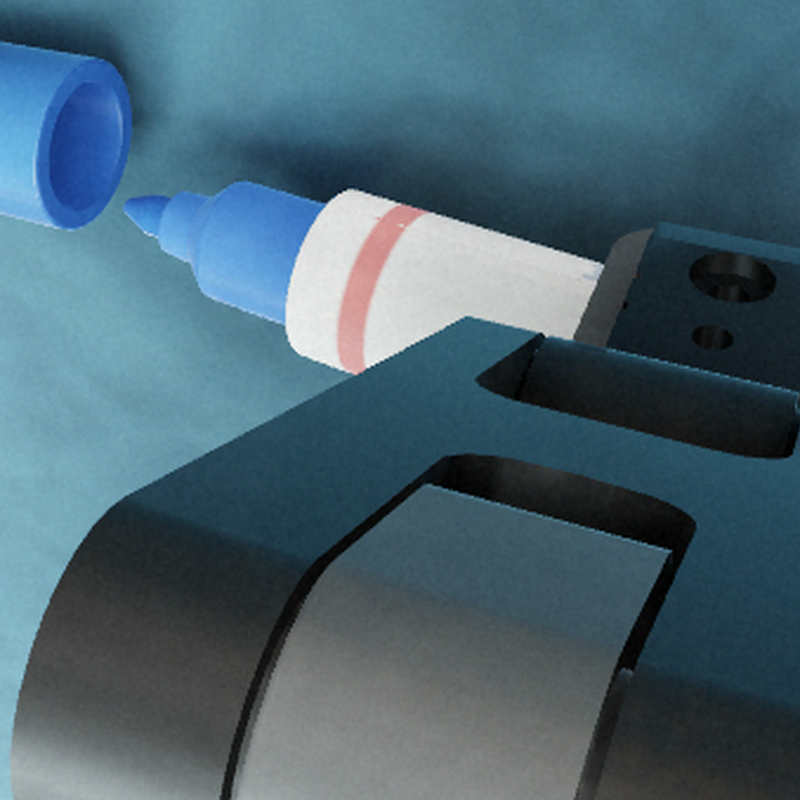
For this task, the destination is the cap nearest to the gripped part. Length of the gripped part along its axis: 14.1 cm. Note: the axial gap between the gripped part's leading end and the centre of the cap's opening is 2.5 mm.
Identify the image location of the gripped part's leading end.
(126, 205)
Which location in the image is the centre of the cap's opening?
(86, 145)
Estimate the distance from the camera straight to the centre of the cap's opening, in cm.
17.4 cm
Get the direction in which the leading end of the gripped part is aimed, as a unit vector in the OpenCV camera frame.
[-0.81, -0.30, 0.50]
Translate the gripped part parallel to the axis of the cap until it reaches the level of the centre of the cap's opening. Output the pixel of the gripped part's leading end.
(107, 201)
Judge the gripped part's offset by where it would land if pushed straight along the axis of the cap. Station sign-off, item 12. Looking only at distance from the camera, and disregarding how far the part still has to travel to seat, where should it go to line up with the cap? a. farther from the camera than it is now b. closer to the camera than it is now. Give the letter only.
b
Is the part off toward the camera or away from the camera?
away from the camera
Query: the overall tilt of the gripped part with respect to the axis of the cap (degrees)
5°
